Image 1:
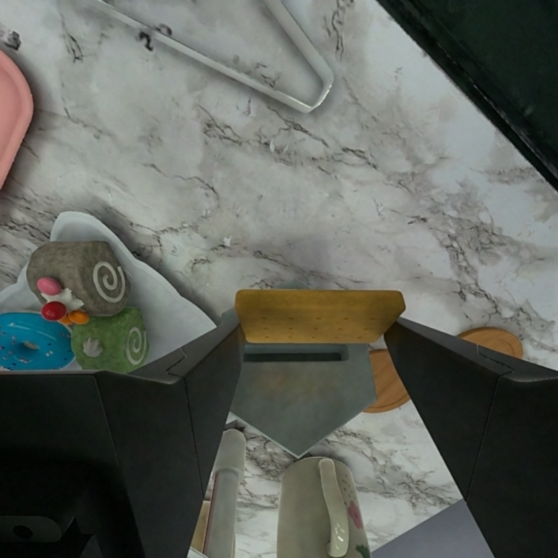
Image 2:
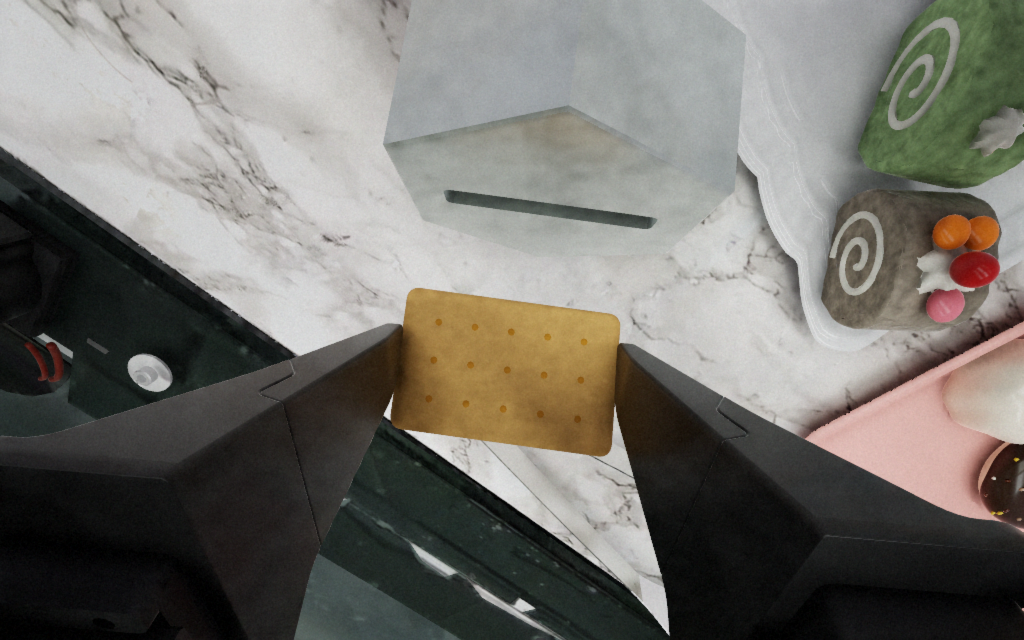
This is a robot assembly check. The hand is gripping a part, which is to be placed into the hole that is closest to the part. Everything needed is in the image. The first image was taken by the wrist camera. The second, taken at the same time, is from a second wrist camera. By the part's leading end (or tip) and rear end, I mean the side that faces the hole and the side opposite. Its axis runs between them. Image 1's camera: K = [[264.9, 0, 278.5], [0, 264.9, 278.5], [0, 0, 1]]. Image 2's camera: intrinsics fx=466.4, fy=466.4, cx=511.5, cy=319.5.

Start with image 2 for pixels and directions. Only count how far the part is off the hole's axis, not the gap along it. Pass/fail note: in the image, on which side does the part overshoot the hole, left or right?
Left
